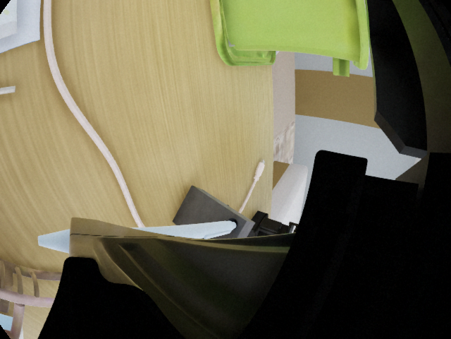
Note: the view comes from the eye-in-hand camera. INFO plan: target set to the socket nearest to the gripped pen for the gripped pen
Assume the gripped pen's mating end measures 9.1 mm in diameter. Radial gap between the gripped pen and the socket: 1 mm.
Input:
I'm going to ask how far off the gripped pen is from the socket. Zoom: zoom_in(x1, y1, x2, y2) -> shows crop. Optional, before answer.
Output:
zoom_in(180, 160, 280, 260)
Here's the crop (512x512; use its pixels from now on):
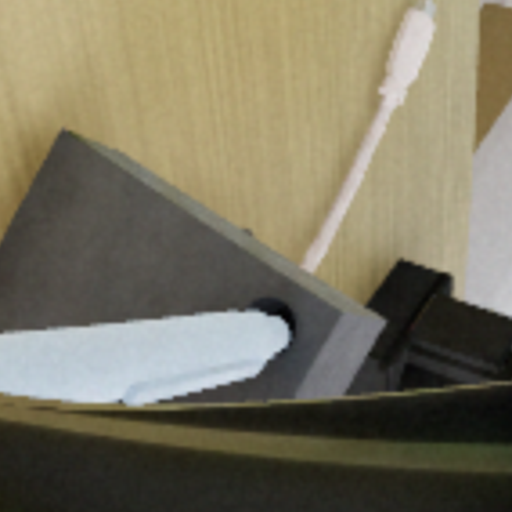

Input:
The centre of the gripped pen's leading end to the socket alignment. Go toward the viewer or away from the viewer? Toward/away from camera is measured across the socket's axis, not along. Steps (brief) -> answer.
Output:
Leading end at [273, 334], socket at [266, 327]
Gap along the axis ≈ 1.5 mm
Pushed straight in, it lands at [276, 334]
Its miss has a component of 10.6 px toward the viewer
Scale that way ≈ 5.08 px/mm
Offset = 10.6 / 5.08 = 2.1 mm
=> away

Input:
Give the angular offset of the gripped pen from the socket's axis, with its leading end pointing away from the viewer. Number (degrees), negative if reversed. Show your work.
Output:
Leading end at [273, 334]
50 mm back along its center line: [116, 360]
If it were straight, that would be at [113, 312]
The difference has a component of 8.9 px toward the viewer
At about 6.3 px/mm, that's 8.9 / 6.3 = 1.4 mm
Its back end leans asin(1.4 / 50) = 2° that way, so its leading end points away from the viewer
=> 2
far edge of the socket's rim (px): [238, 324]
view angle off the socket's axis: 25°
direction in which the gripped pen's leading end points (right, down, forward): [0.44, 0.19, 0.88]
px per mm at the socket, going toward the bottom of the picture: 5.6
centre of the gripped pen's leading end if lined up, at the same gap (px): [263, 327]
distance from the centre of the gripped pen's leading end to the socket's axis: 2.3 mm
